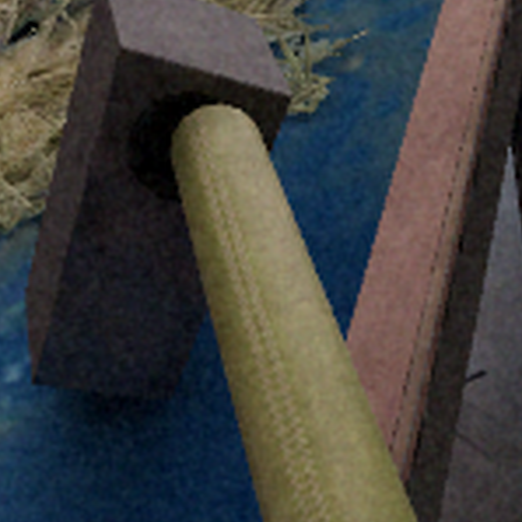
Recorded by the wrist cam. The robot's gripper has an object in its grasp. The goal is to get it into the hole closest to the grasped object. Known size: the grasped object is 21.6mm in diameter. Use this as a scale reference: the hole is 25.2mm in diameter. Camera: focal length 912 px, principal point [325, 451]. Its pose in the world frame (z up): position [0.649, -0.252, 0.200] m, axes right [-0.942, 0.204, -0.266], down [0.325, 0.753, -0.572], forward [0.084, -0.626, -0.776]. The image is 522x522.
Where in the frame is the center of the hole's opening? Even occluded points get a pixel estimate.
[188, 149]
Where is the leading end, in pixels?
[216, 149]
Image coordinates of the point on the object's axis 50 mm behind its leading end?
[256, 270]
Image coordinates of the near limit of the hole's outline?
[171, 101]
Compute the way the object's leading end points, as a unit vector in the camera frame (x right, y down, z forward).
[-0.24, -0.70, 0.68]
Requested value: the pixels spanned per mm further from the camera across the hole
3.9
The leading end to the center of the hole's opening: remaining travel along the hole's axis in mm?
3.9 mm
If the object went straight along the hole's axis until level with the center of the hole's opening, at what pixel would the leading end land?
[213, 140]
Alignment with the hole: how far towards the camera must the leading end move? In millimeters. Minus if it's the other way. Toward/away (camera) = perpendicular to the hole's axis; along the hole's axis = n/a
-0.3
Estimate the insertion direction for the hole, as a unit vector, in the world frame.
[0.06, -1.00, 0.00]
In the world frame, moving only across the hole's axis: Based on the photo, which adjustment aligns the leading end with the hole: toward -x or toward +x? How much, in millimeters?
+x, 6.3 mm
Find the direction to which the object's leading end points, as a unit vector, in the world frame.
[0.05, -1.00, -0.06]
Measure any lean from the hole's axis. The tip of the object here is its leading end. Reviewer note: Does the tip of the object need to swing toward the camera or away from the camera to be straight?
The tip needs to swing 3° toward the camera.
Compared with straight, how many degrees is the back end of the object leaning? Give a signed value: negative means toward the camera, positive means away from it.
-3°
